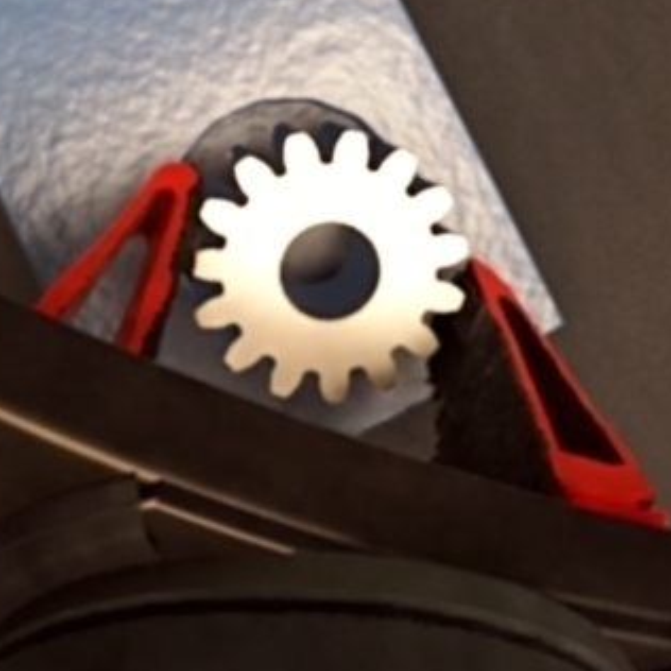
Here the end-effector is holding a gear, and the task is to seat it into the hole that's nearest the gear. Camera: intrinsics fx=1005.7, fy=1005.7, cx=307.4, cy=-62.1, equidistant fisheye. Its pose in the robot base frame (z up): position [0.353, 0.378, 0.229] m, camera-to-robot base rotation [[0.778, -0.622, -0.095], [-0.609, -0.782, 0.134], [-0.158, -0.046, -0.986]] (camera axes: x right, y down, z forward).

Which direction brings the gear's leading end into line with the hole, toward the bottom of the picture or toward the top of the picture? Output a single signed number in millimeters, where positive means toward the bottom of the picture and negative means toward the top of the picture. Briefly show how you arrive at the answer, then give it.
Leading end at [309, 242], hole at [290, 221]
Gap along the axis ≈ 4.0 mm
Pushed straight in, it lands at [307, 240]
Its miss has a component of 19.3 px toward the bottom of the picture
Scale that way ≈ 5.61 px/mm
Offset = 19.3 / 5.61 = 3.4 mm
Final answer: -3.4

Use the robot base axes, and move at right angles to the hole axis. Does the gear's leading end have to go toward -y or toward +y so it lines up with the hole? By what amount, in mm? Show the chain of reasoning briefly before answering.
Move to the right ≈ -3.0 mm, along [0.76, -0.61, -0.23]
Move toward the bottom of the picture ≈ -3.4 mm, along [-0.58, -0.79, 0.18]
y: -3.0 × -0.61 + -3.4 × -0.79 = 4.5 mm
Final answer: +y, 4.5 mm

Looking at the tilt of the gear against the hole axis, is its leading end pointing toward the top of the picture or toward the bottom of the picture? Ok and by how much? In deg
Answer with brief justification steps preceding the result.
Leading end at [309, 242]
20 mm back along its center line: [325, 264]
If it were straight, that would be at [319, 251]
The difference has a component of 12.7 px toward the bottom of the picture
At about 6.44 px/mm, that's 12.7 / 6.44 = 2.0 mm
Its tail end leans asin(2.0 / 20) = 6° that way, so its leading end points toward the top of the picture
Final answer: Up, 6°

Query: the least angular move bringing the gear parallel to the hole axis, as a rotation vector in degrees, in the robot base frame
[-6, 1, 2]

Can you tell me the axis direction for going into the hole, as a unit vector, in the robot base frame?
[-0.29, 0.00, -0.96]

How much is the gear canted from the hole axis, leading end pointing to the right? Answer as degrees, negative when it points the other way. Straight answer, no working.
-3

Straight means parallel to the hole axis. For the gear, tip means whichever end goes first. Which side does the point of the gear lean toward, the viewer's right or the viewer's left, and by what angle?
The viewer's left, 3°

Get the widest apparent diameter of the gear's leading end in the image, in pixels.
244 px

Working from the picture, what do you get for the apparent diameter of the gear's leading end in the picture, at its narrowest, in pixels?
235 px

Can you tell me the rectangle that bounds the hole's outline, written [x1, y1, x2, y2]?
[165, 96, 414, 342]

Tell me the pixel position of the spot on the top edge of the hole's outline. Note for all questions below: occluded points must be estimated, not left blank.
[291, 95]

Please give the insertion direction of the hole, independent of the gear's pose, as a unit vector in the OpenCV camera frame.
[-0.08, 0.23, 0.97]

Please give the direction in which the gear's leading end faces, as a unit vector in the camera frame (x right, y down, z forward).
[-0.12, 0.13, 0.98]

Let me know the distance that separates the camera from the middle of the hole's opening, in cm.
17.9 cm
